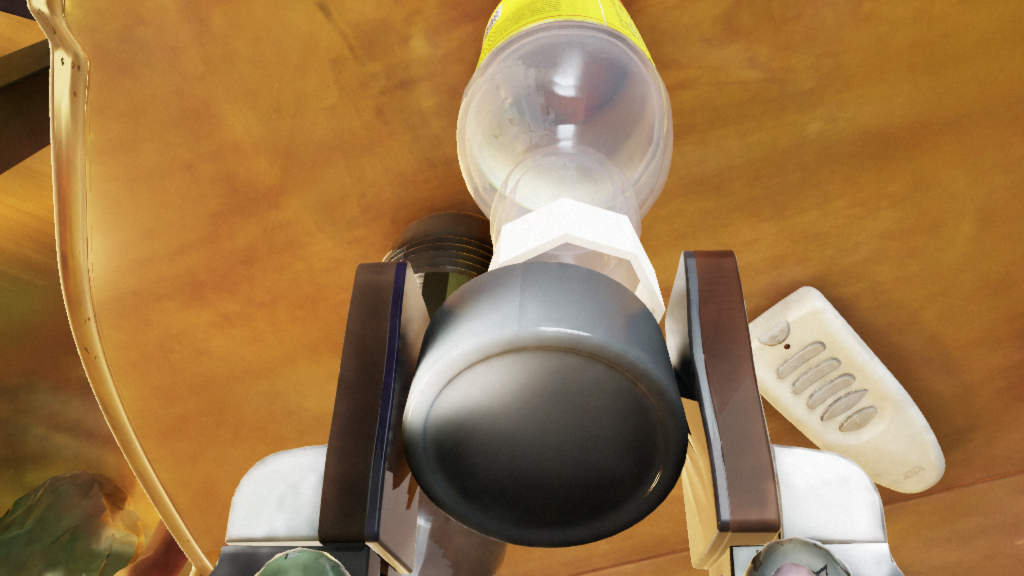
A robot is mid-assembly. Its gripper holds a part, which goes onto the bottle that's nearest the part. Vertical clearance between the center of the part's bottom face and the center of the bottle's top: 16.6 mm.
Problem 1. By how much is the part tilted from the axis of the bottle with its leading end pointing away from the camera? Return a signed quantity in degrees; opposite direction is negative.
0
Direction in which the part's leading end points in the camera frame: [0.03, -0.50, 0.87]
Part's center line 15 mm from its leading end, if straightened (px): (543, 437)
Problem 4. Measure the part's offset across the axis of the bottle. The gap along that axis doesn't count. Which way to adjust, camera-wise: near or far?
Far.
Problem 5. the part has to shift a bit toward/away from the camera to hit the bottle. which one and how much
away, 2 mm
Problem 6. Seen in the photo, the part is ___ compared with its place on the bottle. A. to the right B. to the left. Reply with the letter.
B
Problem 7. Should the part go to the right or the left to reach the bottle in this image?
The right
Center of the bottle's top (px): (571, 316)
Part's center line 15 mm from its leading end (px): (544, 438)
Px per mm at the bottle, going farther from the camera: 5.2
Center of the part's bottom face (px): (543, 367)
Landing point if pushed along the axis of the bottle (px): (542, 306)
